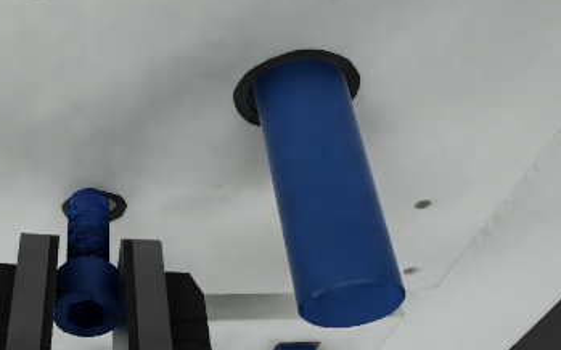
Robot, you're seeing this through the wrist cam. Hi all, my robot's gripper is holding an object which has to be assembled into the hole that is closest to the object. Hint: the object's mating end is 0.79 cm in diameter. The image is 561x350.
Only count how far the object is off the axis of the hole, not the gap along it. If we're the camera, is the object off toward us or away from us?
toward us
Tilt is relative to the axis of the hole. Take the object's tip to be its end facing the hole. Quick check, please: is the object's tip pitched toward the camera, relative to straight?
No
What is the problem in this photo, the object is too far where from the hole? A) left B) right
A
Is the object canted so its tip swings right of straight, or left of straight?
Right
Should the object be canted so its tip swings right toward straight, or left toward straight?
Left
